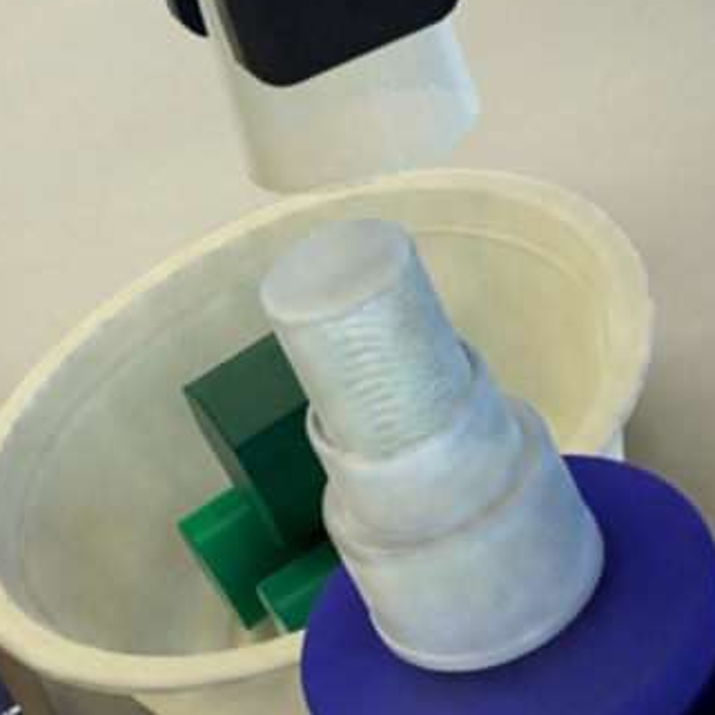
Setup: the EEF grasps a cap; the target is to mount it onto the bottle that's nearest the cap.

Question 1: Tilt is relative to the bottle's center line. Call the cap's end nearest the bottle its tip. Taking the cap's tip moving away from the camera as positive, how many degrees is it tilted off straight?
-7°
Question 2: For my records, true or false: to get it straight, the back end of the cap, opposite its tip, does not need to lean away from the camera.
True
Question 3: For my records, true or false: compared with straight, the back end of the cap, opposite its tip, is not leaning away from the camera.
False
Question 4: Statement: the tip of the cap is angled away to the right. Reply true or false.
false
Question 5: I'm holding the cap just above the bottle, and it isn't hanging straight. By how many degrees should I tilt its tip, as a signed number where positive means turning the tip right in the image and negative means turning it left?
7°
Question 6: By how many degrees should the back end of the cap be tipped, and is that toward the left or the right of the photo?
7°, toward the left.
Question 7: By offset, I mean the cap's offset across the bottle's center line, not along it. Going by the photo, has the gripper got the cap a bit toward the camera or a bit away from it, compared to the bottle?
A bit away from the camera, 1 mm.
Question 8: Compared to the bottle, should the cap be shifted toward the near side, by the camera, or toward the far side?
Toward the near side, 1 mm.
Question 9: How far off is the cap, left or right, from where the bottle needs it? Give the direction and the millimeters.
8 mm right
